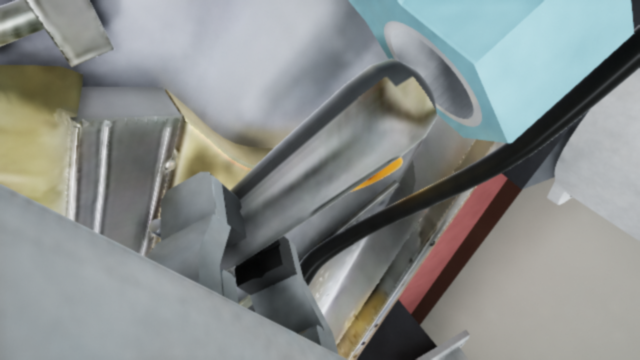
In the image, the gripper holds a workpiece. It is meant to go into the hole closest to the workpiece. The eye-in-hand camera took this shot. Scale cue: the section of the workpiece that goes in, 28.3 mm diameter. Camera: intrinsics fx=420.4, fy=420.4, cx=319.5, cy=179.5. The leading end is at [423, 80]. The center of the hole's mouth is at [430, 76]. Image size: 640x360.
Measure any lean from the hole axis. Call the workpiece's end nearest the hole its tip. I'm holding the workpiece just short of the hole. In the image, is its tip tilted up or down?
Down
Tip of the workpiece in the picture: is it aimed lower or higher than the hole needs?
lower
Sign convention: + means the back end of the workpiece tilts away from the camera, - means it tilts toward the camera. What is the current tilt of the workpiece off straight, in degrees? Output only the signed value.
+5
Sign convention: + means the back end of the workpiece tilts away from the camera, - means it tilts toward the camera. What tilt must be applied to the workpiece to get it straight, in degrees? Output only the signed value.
-5
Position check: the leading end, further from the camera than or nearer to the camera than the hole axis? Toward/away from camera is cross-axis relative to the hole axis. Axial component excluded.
further
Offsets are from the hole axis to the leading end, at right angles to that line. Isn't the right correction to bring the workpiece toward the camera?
Yes
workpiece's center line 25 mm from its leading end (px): [358, 131]
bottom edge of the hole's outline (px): [469, 118]
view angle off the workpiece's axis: 78 degrees
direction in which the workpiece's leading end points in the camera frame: [0.78, -0.61, -0.13]
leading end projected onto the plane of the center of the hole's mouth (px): [426, 77]
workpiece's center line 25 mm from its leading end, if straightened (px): [363, 136]
